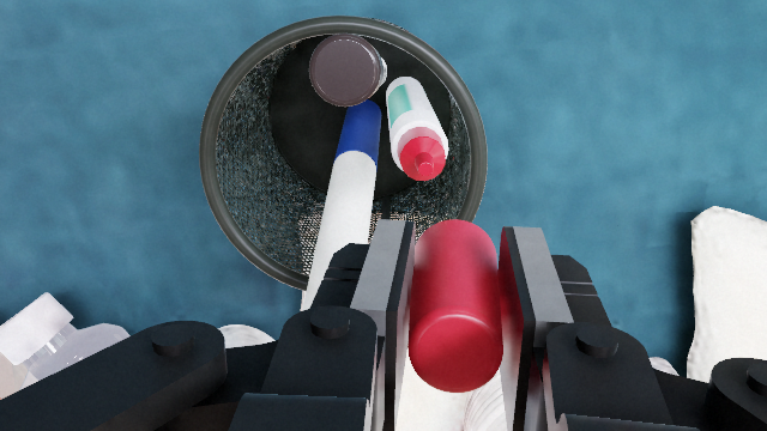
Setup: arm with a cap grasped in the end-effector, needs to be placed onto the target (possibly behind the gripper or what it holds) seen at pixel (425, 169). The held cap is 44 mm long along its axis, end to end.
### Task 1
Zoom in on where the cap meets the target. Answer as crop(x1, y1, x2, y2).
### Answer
crop(360, 150, 600, 390)
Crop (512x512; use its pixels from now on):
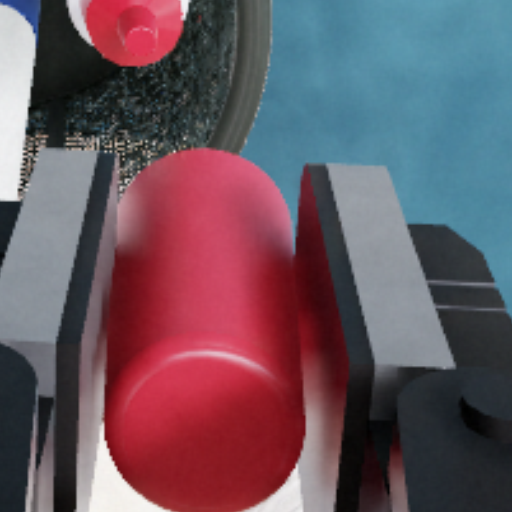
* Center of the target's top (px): [140, 41]
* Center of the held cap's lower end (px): [202, 233]
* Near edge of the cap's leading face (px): [188, 148]
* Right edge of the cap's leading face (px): [291, 220]
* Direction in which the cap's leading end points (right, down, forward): [0.10, -0.26, 0.96]
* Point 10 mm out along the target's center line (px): [143, 64]
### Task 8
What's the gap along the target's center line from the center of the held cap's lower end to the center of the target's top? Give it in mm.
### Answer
Can't tell exactly when looking along the axis: probably 18 to 37 mm. A side view would settle it.
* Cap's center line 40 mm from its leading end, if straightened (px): [242, 439]
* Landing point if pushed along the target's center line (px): [180, 126]
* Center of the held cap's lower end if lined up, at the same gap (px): [152, 131]
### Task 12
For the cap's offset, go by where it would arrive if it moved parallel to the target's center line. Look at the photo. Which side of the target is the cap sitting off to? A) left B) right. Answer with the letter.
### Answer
B
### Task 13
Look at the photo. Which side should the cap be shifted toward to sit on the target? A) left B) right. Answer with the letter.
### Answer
A
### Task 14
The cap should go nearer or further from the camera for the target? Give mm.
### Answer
Nearer, 11 mm.
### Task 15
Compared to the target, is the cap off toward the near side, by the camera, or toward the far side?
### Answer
Toward the far side, 11 mm.
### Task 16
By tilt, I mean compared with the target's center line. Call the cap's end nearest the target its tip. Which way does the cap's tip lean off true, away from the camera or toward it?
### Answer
Away
